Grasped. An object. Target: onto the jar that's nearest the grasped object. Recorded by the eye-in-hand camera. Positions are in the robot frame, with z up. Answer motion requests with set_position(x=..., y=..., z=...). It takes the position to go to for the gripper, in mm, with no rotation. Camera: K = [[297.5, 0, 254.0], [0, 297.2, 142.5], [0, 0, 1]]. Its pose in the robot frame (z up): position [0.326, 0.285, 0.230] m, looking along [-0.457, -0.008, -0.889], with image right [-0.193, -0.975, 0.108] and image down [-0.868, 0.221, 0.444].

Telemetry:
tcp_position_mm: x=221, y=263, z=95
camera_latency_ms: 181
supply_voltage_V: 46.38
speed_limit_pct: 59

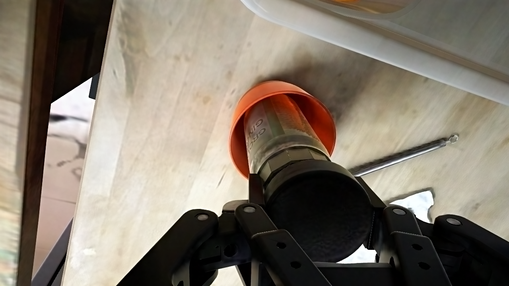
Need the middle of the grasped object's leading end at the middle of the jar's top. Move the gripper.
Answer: set_position(x=221, y=266, z=84)

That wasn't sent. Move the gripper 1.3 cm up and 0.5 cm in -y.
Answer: set_position(x=221, y=258, z=108)

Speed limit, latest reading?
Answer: 59%
